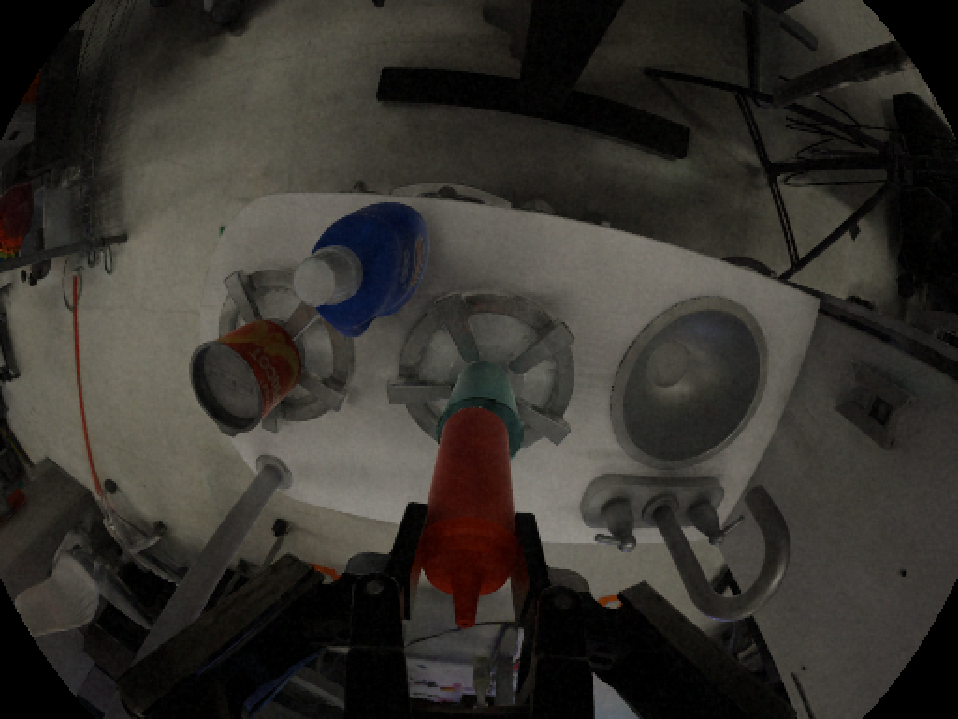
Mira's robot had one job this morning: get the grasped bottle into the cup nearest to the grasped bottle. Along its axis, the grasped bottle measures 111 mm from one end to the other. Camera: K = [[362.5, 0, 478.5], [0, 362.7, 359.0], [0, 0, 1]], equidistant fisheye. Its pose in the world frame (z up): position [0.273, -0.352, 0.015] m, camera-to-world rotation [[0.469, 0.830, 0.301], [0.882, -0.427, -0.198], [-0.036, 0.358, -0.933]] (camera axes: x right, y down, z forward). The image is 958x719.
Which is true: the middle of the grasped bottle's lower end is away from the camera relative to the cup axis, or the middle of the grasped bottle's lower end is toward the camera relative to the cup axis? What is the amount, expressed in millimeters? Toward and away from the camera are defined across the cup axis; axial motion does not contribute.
toward, 5.4 mm

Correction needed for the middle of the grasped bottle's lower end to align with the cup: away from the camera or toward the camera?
away

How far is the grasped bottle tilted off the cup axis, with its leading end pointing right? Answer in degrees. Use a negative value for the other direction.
-1

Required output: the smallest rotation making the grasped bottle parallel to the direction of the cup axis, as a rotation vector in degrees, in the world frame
[2, 2, 0]

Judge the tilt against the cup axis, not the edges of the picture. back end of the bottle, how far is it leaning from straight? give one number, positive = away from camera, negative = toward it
-3°

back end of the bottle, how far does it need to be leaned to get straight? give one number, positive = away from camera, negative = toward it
+3°

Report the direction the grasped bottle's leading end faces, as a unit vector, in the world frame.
[0.04, -0.04, -1.00]
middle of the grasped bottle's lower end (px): (474, 435)
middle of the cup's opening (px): (479, 435)
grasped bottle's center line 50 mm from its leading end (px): (471, 495)
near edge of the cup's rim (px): (482, 398)
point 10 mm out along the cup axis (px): (479, 445)
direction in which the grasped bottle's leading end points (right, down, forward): [0.02, -0.31, 0.95]
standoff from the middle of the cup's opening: 8.5 mm
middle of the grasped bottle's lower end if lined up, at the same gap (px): (479, 444)
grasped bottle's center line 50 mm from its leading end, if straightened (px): (469, 500)
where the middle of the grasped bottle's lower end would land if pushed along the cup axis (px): (475, 427)
